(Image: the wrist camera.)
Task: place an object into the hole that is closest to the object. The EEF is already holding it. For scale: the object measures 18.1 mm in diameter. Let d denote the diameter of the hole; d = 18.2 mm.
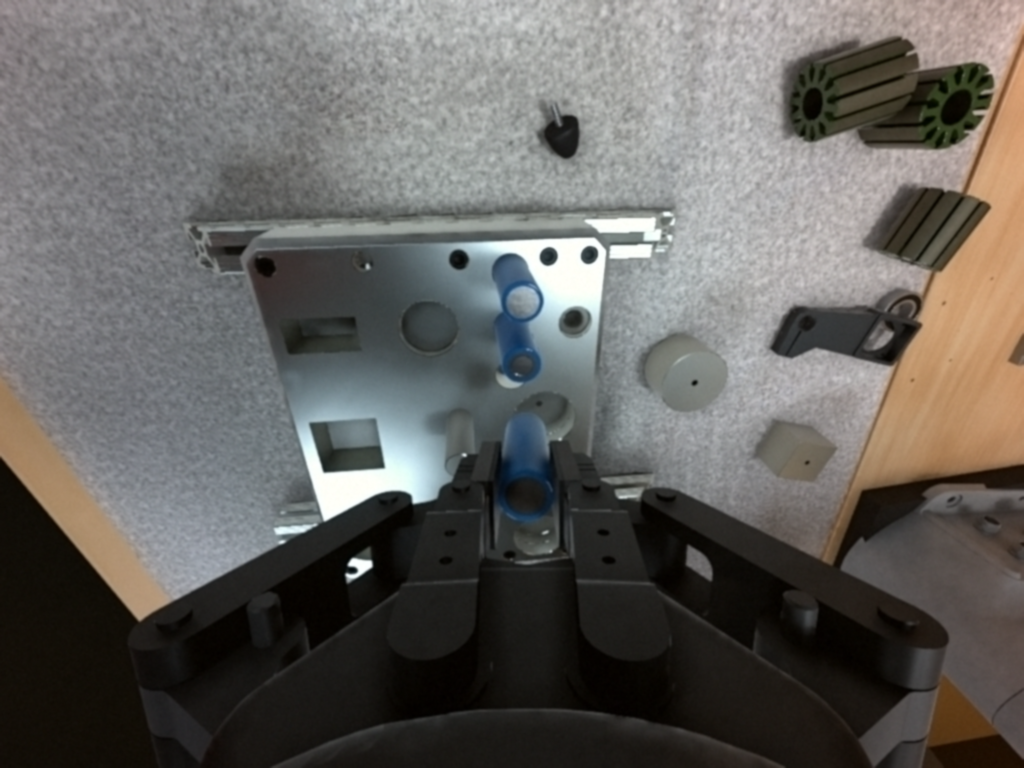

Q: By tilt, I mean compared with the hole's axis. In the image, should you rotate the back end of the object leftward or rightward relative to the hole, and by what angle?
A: Rightward, 4°

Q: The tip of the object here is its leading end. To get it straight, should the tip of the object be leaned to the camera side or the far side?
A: Lean it 17° to the camera side.
